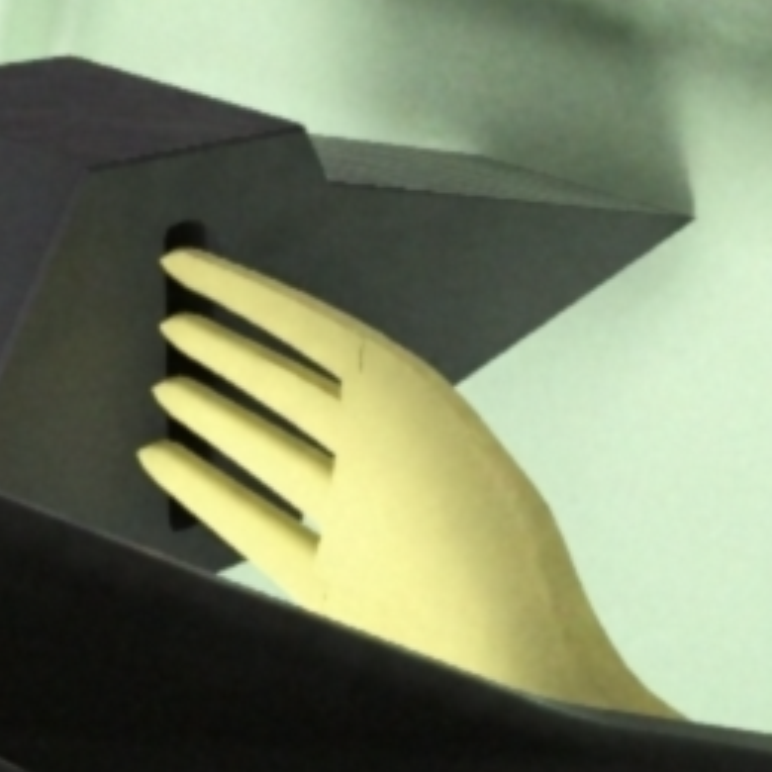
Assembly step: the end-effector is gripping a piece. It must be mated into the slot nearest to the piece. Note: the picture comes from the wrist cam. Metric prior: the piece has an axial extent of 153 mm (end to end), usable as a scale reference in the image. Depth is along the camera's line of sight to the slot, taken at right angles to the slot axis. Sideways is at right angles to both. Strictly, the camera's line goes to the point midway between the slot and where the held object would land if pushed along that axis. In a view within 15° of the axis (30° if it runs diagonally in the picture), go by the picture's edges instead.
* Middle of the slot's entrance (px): [201, 374]
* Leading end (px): [164, 354]
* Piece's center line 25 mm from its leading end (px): [381, 492]
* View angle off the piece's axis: 50°
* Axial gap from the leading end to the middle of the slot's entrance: 2.3 mm
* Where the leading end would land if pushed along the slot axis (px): [146, 346]
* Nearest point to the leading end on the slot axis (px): [218, 382]

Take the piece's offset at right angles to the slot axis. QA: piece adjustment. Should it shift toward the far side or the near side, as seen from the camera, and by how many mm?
Far side, 7.2 mm

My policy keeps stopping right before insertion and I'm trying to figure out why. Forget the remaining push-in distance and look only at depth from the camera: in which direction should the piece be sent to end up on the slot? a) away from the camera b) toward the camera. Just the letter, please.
a

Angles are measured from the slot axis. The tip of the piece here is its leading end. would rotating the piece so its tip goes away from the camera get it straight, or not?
yes

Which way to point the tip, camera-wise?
Away from the camera.

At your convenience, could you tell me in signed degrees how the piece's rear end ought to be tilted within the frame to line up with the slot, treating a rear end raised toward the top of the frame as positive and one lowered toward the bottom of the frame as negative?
+7°

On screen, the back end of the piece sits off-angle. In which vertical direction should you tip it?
Up
